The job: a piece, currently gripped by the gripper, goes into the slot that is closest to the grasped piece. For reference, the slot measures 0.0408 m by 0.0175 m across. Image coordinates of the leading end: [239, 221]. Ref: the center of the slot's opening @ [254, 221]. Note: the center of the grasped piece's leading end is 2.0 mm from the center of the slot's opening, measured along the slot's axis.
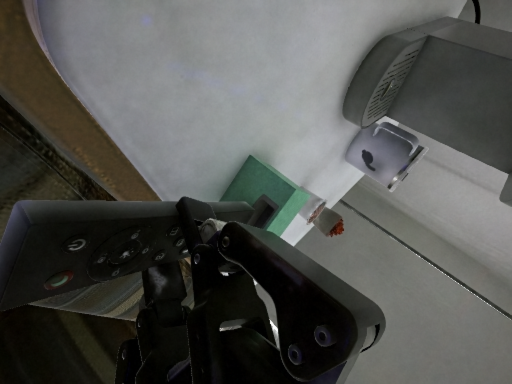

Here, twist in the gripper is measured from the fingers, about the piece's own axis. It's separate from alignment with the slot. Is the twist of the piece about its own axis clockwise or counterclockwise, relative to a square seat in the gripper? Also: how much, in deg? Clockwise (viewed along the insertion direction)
9° counterclockwise
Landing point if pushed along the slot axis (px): [240, 221]
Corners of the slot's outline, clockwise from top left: [260, 197], [274, 209], [248, 245], [235, 232]
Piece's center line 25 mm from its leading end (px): [223, 224]
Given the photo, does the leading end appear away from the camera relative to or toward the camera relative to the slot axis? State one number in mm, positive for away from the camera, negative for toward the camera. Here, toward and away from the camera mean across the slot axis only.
15
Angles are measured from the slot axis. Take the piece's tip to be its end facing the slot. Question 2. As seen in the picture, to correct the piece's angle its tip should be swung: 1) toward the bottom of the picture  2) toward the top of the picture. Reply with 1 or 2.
1
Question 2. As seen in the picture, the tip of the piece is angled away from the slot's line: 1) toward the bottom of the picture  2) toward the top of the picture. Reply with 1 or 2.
2
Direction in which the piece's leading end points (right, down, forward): [0.46, 0.04, 0.89]
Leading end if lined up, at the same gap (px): [253, 221]
